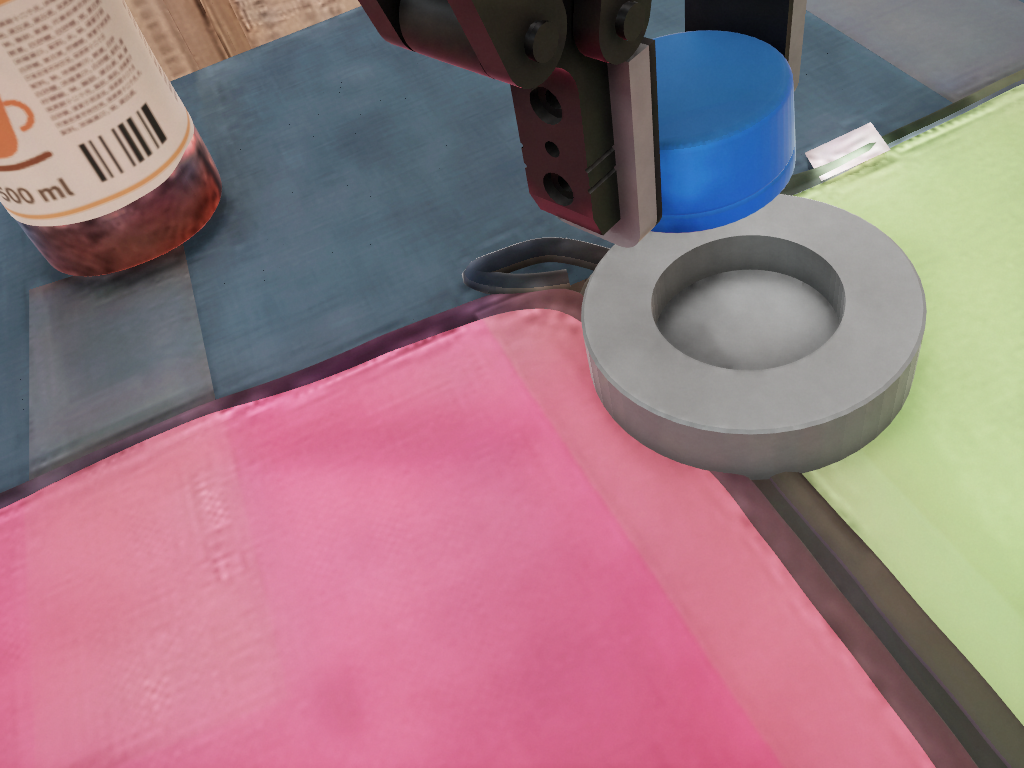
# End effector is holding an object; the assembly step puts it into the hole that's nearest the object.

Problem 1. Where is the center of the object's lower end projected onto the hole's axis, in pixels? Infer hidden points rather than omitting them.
[747, 149]

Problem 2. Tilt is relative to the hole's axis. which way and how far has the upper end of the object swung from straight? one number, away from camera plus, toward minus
+2°

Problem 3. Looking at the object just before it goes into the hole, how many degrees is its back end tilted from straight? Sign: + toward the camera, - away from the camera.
-2°

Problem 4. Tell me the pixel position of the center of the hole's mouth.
[746, 298]

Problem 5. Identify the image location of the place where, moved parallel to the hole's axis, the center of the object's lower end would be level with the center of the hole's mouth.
[694, 317]

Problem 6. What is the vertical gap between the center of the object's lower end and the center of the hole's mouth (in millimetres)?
41.4 mm

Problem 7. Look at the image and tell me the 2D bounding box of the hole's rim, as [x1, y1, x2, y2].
[651, 235, 845, 370]

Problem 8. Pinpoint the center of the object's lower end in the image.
[687, 170]

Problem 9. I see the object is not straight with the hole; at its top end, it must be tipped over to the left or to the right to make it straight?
It must be tipped to the right.

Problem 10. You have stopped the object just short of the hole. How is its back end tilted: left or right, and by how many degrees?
Left, 2°

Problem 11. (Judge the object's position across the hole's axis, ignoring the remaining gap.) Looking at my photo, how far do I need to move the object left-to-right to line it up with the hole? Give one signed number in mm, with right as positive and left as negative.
+11.6 mm

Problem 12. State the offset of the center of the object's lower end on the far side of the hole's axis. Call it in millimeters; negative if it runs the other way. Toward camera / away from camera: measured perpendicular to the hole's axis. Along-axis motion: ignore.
-5.3

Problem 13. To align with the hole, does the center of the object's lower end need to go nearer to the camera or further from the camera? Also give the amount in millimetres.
Further, 5.3 mm

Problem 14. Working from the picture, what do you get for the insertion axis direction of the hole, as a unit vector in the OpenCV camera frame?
[0.19, 0.63, 0.75]
